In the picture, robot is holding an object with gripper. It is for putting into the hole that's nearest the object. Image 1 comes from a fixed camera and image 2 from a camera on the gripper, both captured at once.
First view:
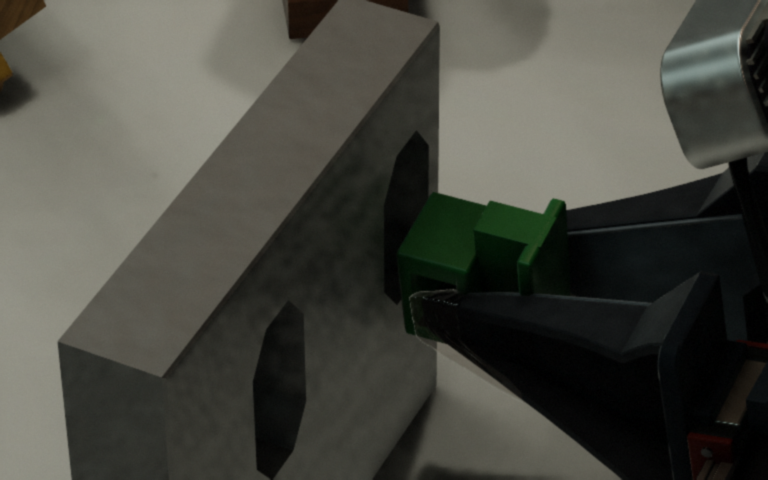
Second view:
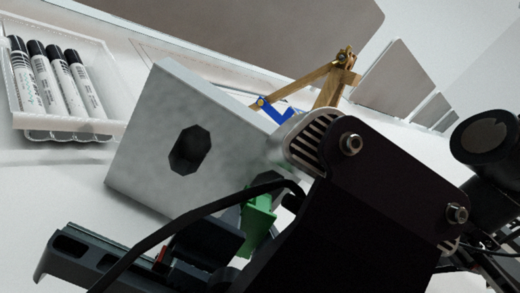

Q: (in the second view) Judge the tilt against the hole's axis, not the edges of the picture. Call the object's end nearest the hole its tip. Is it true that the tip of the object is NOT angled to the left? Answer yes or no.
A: no
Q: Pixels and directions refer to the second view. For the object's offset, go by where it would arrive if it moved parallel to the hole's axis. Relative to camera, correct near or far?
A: Near
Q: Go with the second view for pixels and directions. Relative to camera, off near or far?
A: Far
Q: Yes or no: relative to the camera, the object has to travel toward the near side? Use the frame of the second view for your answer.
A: Yes
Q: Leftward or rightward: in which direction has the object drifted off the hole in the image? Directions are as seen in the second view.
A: Leftward
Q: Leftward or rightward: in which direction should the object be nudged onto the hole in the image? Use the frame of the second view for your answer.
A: Rightward
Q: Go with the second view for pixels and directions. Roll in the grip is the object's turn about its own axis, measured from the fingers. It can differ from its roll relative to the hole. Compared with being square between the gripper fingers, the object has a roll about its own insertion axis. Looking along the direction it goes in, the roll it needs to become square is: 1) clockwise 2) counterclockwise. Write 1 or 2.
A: 1
